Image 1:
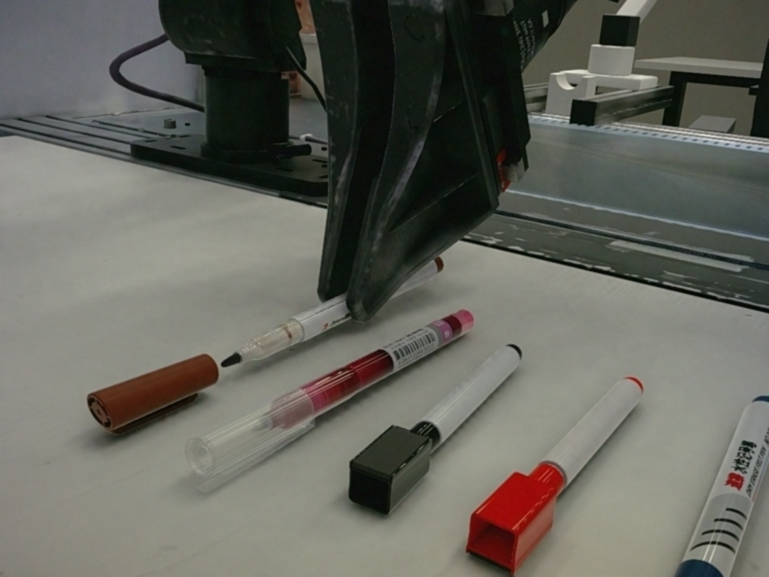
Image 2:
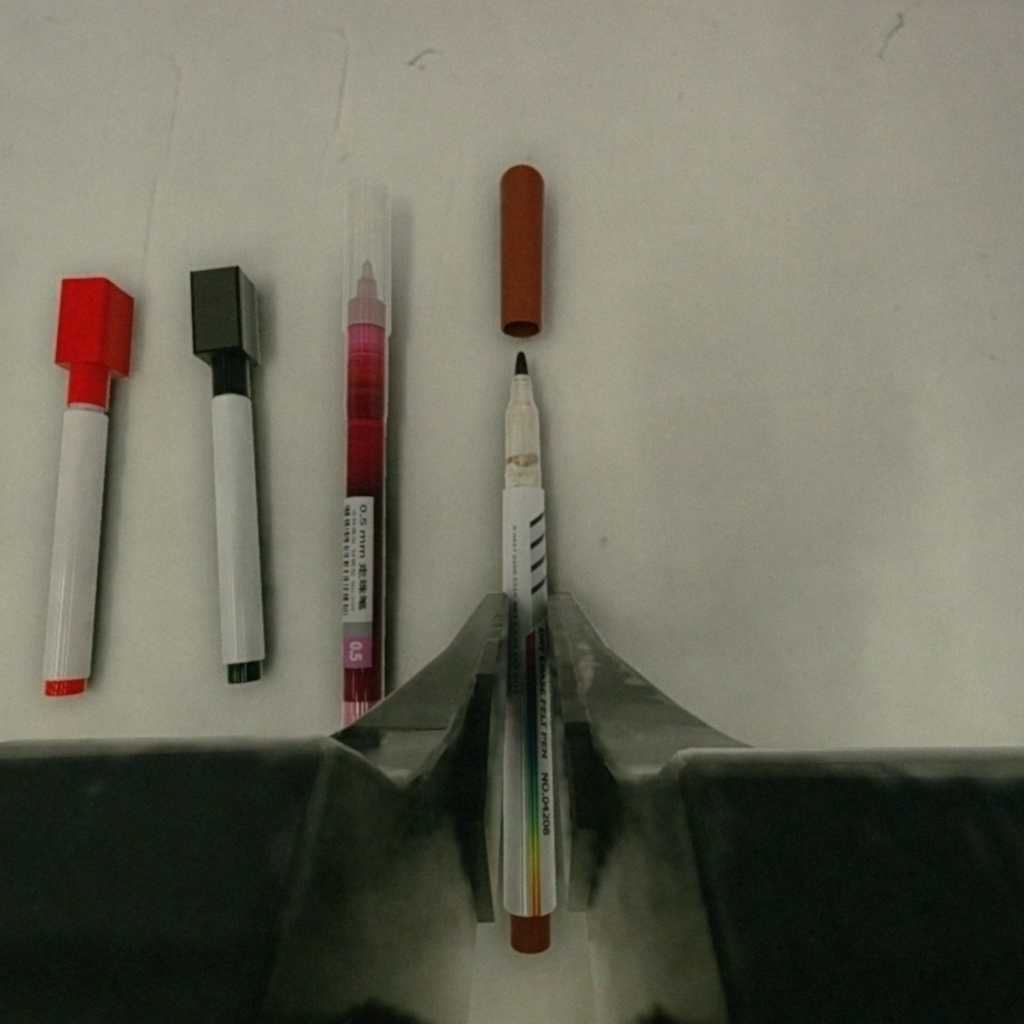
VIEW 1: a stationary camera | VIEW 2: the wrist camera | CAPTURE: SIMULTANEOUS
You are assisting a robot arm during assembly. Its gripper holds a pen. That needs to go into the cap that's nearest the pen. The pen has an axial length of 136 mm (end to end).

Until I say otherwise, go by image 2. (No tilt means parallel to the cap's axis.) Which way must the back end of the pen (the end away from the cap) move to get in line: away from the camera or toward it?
Away from the camera
